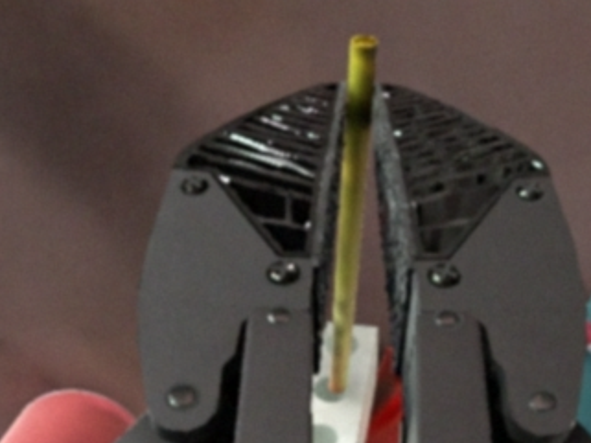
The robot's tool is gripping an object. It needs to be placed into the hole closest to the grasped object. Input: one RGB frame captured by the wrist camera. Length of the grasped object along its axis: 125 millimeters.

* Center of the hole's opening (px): x=331, y=389
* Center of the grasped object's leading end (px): x=338, y=386
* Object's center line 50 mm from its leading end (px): x=346, y=284
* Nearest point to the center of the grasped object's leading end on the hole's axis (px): x=331, y=386
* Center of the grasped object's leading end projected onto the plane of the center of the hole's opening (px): x=338, y=389

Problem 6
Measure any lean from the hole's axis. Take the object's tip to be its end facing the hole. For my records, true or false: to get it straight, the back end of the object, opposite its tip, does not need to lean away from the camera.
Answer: False

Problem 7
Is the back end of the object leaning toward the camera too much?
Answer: Yes

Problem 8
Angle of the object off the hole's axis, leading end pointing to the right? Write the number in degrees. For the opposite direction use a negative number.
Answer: -3

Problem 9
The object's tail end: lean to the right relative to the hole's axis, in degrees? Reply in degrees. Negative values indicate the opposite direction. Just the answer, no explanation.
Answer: 3
